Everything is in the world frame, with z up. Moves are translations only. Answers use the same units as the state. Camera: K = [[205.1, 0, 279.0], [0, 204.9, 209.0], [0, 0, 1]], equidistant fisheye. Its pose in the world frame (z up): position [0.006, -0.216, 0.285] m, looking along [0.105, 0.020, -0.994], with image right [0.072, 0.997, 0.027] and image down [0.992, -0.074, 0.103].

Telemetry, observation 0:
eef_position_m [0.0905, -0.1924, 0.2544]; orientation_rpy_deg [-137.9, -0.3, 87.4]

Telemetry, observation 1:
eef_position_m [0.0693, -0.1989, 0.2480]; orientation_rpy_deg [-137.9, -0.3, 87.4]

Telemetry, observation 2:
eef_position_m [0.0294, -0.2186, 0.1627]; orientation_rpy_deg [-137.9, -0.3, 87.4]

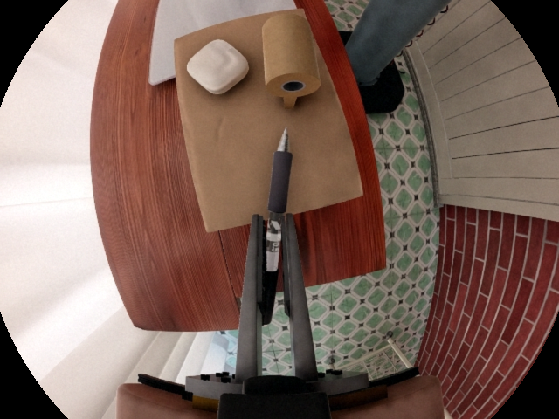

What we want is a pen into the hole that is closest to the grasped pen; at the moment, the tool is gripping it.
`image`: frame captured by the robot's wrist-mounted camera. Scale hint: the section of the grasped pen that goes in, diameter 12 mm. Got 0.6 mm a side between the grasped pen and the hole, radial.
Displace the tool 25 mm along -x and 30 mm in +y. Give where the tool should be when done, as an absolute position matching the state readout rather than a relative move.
[0.0044, -0.1886, 0.1627]
